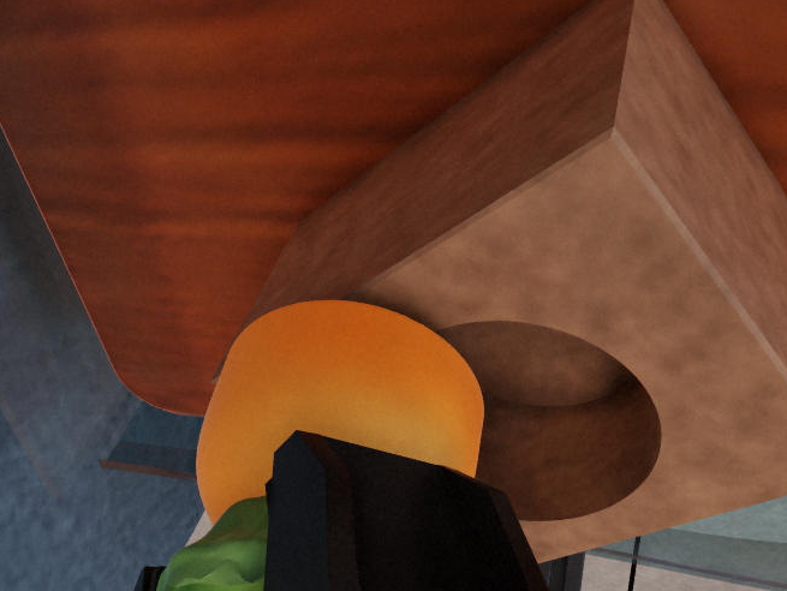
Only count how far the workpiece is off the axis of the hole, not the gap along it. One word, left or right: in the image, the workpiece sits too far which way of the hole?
left
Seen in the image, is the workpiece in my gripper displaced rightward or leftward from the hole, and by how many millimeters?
Leftward, 23.2 mm
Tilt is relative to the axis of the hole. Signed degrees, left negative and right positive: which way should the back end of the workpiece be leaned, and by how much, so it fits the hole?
-5.1°
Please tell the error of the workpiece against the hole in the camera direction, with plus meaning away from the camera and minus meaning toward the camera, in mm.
-3.4 mm
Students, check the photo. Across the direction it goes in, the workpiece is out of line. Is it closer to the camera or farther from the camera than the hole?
Closer
